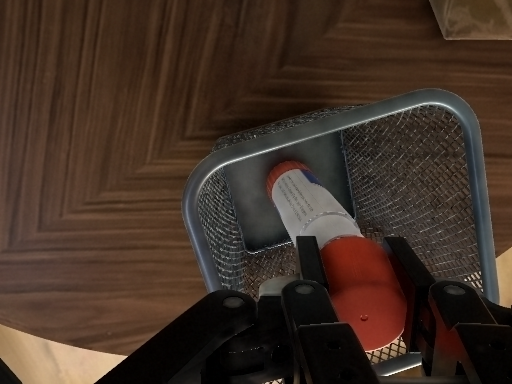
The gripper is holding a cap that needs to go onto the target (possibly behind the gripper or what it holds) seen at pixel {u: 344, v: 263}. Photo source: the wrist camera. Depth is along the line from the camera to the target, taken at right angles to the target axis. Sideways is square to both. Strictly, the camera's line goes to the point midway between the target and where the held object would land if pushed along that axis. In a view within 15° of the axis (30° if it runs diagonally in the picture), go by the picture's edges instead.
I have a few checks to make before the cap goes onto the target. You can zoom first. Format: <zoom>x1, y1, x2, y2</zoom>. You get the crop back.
<zoom>260, 190, 420, 350</zoom>
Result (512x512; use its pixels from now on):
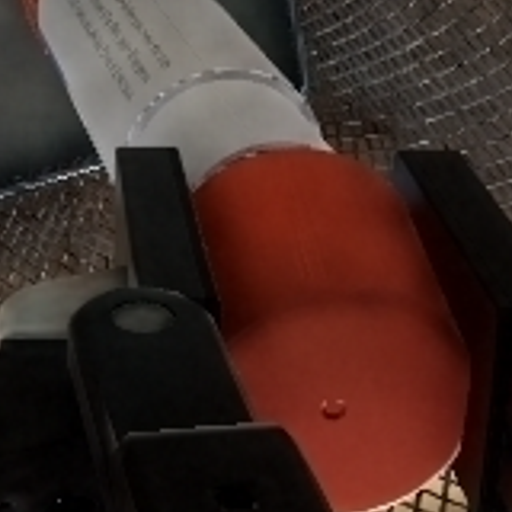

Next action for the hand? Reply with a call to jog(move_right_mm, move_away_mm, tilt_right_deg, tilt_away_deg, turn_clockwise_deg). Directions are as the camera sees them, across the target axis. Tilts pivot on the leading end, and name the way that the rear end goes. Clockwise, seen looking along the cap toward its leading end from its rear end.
jog(-0.5, 1.5, 11, 1, 0)
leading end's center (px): x=289, y=256
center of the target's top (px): x=270, y=236
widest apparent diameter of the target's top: 206 px
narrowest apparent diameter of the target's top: 177 px
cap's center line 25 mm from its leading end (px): x=332, y=404
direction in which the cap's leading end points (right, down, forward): [0.02, -0.39, 0.92]
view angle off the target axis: 32.2°

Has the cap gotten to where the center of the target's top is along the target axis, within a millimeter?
no
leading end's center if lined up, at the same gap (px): x=293, y=268
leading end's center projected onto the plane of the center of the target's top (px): x=267, y=224
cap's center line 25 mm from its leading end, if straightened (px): x=377, y=382
